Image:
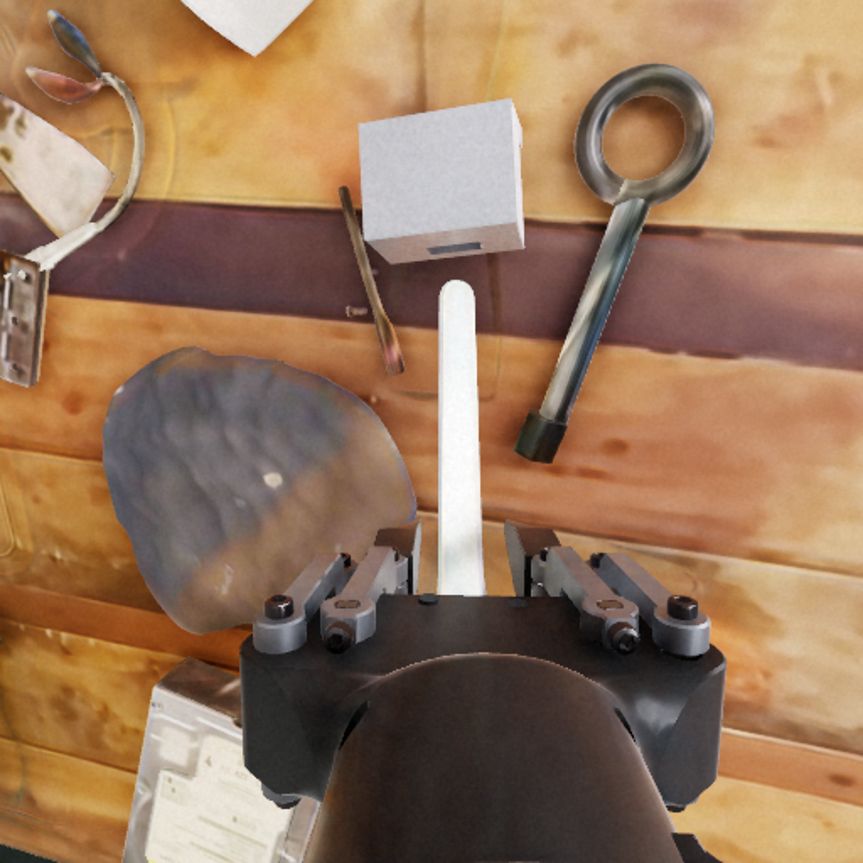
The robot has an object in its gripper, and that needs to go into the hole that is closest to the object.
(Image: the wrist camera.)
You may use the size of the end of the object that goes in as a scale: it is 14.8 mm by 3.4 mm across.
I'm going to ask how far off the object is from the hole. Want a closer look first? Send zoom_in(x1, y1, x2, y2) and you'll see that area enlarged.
zoom_in(350, 200, 560, 410)
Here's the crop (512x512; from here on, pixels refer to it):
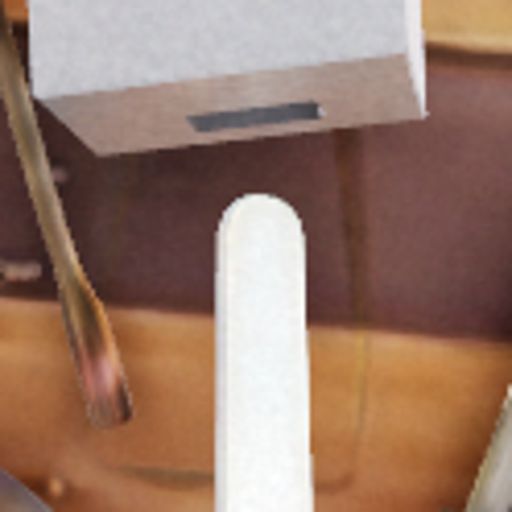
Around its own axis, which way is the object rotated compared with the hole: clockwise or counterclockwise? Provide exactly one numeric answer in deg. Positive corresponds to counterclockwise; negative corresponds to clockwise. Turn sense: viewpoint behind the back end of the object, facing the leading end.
-39
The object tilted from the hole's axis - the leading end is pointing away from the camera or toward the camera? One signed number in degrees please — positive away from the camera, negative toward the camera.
0
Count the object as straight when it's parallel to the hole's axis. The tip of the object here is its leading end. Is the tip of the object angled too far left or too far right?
Too far right
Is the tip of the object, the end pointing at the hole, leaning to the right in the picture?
Yes
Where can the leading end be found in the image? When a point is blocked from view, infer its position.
(259, 196)
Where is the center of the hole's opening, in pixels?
(255, 117)
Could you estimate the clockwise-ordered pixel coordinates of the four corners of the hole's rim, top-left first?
(183, 116), (317, 100), (325, 118), (197, 133)
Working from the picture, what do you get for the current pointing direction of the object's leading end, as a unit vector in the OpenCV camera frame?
[-0.02, -1.00, 0.02]
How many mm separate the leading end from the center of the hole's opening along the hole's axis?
12.2 mm
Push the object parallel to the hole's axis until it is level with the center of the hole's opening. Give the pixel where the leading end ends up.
(256, 117)
